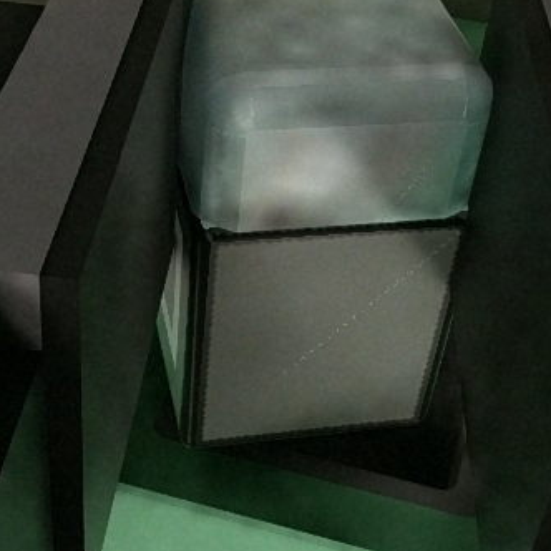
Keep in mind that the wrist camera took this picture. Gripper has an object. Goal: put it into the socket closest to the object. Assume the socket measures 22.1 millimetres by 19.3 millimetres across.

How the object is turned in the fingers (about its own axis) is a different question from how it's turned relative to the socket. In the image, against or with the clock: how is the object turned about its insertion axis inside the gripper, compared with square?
against the clock
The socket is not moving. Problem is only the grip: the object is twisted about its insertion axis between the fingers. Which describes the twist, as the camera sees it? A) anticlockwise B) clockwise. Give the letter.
A
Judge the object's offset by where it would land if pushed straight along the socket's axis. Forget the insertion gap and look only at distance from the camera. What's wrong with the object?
Too close to the camera.
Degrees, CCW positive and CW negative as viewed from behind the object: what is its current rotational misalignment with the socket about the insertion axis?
28°
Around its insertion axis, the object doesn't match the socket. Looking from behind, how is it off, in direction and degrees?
Counter-clockwise by 28°
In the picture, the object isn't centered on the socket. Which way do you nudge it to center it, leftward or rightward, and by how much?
Rightward, 5.1 mm
